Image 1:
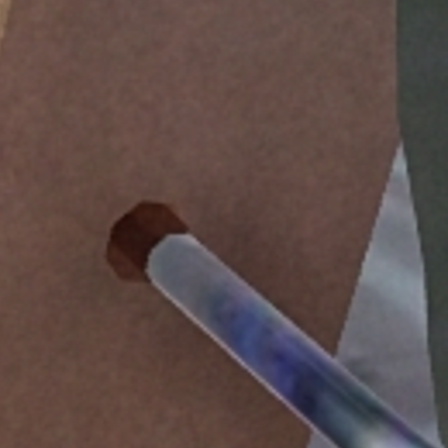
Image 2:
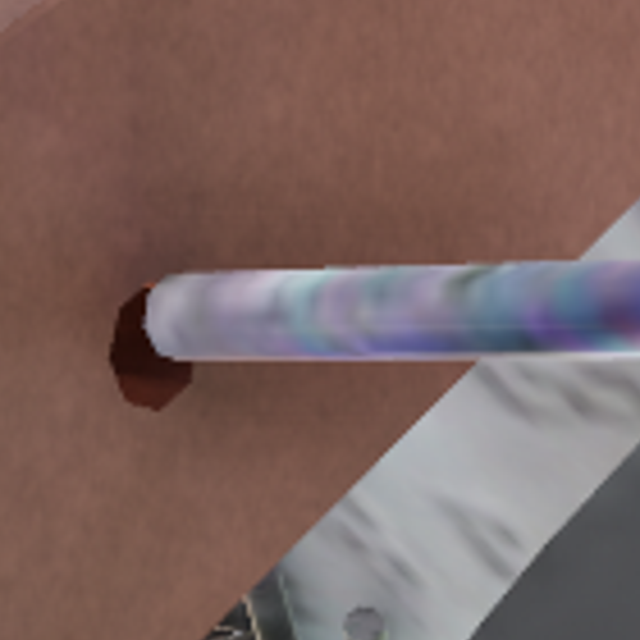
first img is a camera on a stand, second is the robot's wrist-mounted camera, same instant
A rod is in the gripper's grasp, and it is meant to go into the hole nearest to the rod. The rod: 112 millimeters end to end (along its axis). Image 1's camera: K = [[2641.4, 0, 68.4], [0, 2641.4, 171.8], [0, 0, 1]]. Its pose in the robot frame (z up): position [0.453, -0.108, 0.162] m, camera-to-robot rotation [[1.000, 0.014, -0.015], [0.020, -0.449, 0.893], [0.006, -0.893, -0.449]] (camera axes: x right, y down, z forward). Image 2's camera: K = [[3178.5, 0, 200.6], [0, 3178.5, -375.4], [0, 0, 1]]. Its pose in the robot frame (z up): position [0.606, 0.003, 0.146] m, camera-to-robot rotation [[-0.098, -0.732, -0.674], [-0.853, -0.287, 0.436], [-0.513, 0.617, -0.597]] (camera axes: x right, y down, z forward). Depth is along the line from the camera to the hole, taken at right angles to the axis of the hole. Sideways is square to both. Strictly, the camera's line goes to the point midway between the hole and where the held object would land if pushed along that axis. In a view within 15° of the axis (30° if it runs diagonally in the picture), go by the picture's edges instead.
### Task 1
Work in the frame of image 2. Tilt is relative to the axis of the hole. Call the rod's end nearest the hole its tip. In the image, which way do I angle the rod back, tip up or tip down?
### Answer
Tip up
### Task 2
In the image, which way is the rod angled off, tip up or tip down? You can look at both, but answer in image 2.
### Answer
Tip down
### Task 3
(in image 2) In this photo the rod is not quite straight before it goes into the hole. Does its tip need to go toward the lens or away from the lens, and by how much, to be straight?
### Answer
Toward the lens, 2°
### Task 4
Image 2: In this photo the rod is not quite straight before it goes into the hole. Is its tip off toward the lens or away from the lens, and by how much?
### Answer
Away from the lens, 2°
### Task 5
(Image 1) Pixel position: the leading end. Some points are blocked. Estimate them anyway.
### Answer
(172, 260)
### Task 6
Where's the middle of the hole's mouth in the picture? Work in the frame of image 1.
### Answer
(146, 241)
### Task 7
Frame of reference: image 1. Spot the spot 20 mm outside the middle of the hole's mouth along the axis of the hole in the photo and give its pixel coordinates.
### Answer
(272, 363)
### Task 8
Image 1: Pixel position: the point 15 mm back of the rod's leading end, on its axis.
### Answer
(280, 355)
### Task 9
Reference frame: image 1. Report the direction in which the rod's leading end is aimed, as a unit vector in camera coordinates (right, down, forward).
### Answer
[-0.50, -0.44, 0.75]
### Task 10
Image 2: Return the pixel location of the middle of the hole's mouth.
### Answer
(154, 346)
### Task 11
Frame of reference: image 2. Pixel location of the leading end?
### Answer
(174, 317)
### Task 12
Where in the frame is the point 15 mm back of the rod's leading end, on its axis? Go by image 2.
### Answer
(374, 313)
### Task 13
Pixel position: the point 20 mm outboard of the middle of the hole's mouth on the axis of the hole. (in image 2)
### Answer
(429, 381)
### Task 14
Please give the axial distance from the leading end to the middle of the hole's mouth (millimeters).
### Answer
1.6
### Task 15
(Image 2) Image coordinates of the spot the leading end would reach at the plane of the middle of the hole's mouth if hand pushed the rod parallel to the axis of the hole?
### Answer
(153, 314)
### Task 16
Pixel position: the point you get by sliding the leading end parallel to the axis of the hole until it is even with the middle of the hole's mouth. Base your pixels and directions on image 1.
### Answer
(162, 250)
